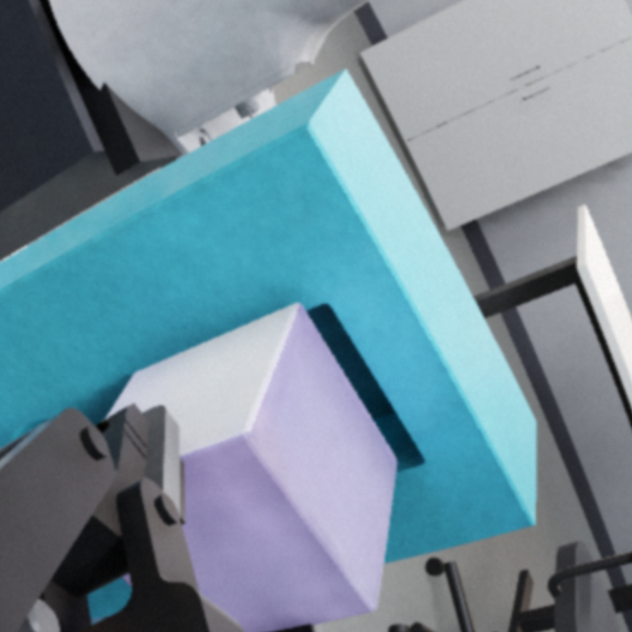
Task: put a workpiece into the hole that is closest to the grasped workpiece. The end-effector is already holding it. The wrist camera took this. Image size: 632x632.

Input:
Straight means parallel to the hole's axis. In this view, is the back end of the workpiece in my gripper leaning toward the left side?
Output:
No

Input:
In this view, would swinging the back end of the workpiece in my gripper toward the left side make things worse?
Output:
No

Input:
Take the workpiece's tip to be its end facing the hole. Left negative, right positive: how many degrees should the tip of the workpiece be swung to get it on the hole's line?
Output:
1.8°

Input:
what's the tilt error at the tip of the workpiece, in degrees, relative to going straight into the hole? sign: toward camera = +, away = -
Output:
-2.4°

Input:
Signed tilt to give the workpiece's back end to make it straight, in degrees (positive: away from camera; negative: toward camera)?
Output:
+2.4°

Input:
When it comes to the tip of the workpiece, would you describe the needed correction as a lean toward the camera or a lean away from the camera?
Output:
Toward

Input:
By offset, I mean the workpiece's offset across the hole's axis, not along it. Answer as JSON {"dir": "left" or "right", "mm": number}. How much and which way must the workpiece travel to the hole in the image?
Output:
{"dir": "right", "mm": 6.5}
